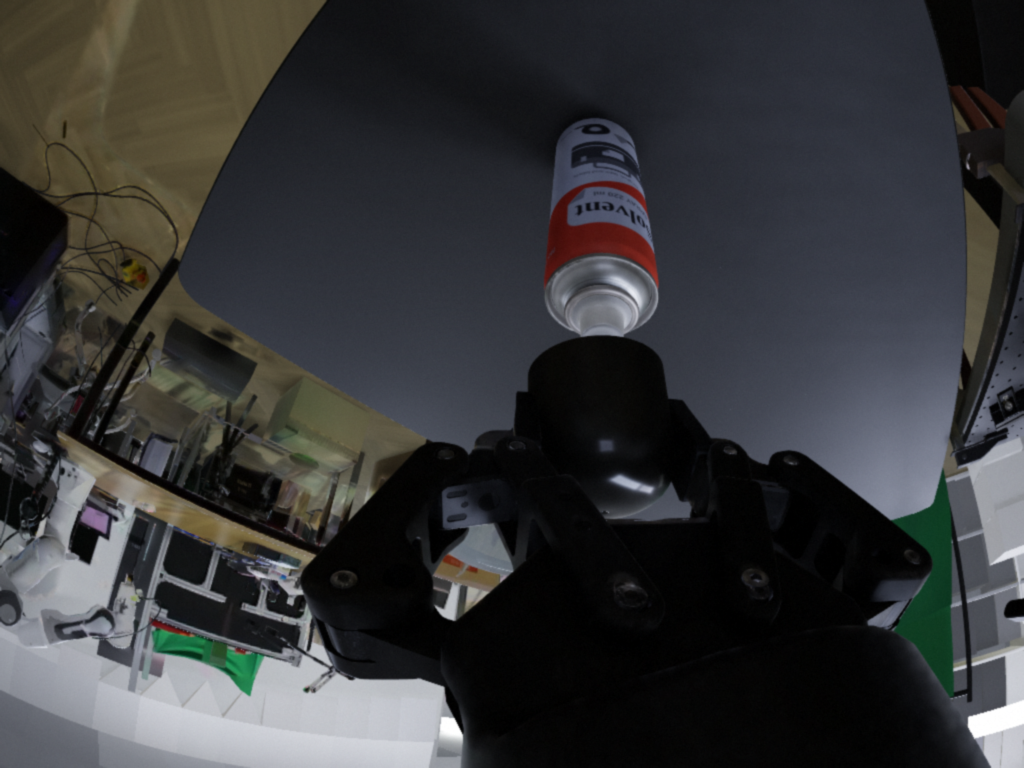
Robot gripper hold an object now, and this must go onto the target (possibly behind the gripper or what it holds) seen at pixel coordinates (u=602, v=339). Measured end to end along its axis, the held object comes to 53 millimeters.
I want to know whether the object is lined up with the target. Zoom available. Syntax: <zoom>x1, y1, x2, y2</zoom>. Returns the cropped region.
<zoom>410, 280, 670, 540</zoom>
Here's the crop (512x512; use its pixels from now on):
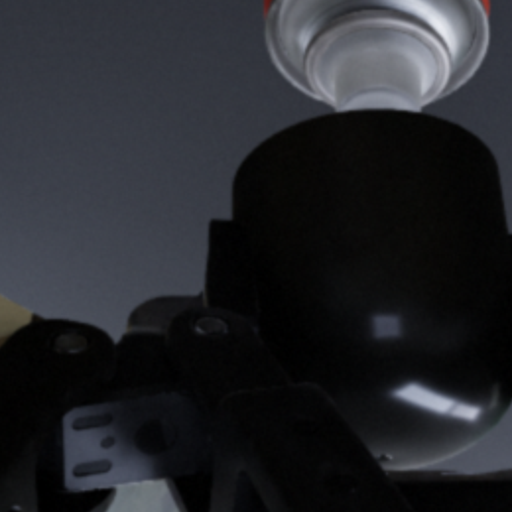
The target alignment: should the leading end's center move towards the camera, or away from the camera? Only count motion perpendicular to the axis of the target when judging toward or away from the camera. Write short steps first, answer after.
Leading end at (366, 192), target at (378, 117)
Gap along the axis ≈ 20.0 mm
Pushed straight on, it lands at (366, 112)
Its miss has a component of 4.5 px towards the camera
Scale that way ≈ 3.1 px/mm
Offset = 4.5 / 3.1 = 1.5 mm
=> Away
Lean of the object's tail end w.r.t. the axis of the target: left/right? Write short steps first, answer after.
Leading end at (366, 192)
50 mm back along its center line: (380, 440)
If it were straight, that would be at (359, 437)
The difference has a component of 21.1 px right
At about 5.95 px/mm, that's 21.1 / 5.95 = 3.5 mm
Its tail end leans asin(3.5 / 50) = 4° that way, so its leading end points left
=> Right
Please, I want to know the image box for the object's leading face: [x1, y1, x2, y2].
[232, 107, 499, 258]
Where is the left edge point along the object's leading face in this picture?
(233, 199)
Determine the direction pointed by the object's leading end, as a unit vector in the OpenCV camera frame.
[0.04, -0.84, 0.54]
